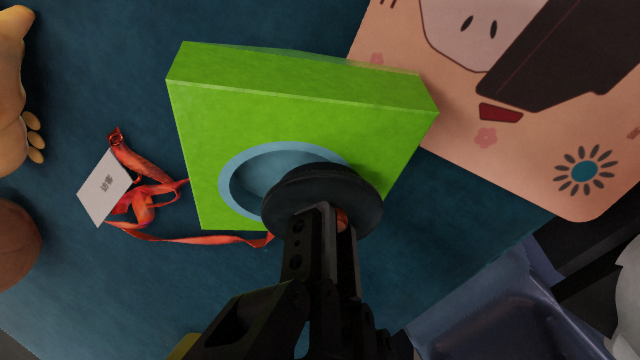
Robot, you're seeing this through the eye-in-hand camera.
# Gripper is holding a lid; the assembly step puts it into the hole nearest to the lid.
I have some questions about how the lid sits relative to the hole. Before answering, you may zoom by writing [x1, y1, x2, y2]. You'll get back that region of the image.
[190, 20, 520, 350]
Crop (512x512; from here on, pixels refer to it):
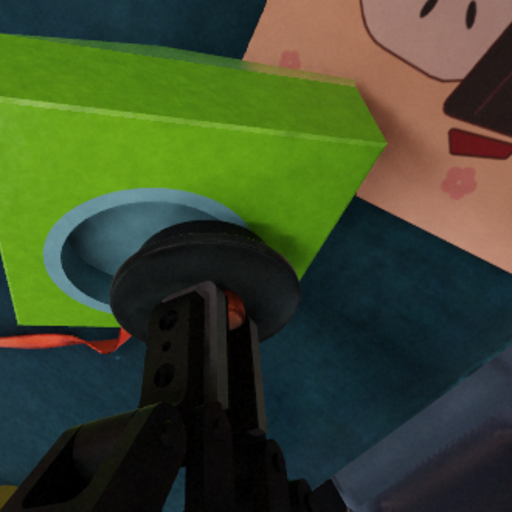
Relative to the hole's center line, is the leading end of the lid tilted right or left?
right
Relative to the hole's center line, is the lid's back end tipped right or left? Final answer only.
left
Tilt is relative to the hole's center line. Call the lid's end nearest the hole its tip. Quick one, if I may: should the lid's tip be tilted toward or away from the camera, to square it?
Toward
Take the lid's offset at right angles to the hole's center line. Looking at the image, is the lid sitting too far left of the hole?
No
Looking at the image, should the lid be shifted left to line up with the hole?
Yes
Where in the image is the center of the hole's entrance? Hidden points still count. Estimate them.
[152, 264]
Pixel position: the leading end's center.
[203, 270]
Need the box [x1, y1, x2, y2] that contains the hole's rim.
[60, 201, 240, 310]
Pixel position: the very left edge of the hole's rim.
[63, 270]
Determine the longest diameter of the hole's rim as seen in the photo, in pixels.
180
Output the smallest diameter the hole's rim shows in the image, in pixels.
108
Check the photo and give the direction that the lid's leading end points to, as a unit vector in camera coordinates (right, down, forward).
[-0.03, -0.72, 0.69]
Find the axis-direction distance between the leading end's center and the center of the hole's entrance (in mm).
4.4
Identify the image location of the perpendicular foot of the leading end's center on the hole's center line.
[152, 274]
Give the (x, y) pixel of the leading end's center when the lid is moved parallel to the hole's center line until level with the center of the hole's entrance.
[202, 260]
